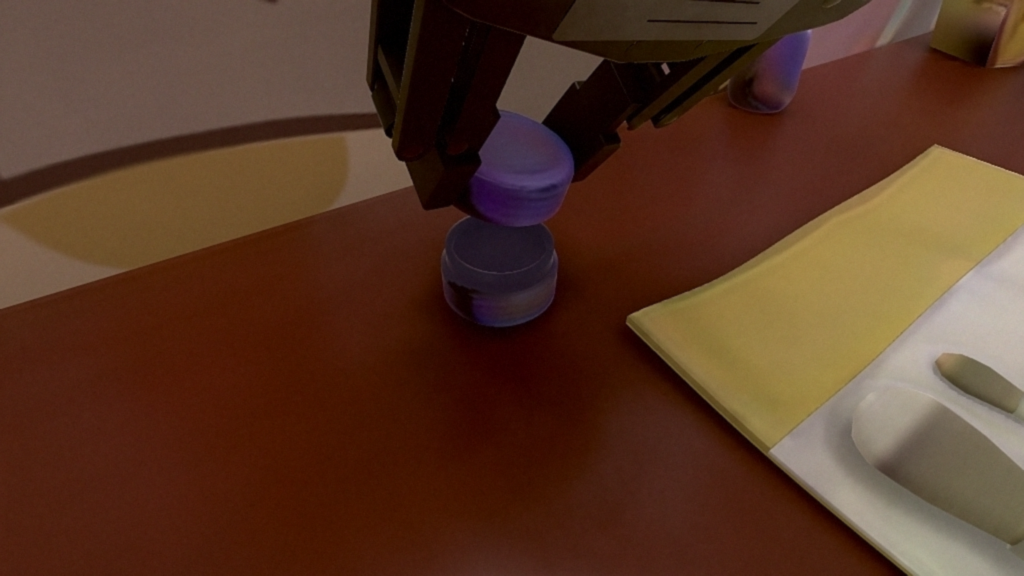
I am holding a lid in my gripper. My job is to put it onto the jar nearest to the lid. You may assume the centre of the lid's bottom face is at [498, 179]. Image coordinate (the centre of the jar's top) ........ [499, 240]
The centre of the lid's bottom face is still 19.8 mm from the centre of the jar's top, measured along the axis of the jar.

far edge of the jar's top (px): [499, 209]
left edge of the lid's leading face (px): [430, 166]
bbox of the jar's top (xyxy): [444, 209, 554, 276]
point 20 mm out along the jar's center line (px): [499, 179]
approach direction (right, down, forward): [-0.02, 0.74, 0.68]
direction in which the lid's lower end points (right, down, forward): [-0.25, 0.65, 0.72]
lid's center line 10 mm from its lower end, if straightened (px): [498, 144]
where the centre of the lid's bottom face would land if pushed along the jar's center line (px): [498, 240]
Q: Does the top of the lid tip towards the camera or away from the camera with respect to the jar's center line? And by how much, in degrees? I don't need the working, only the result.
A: towards, 6°
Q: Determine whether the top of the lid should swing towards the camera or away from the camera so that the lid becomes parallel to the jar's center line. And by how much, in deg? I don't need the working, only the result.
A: away, 6°
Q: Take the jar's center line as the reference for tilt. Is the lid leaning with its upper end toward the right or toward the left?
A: Its upper end is leaning toward the right.
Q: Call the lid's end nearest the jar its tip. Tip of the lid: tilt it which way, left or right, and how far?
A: 13° to the right
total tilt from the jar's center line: 14°
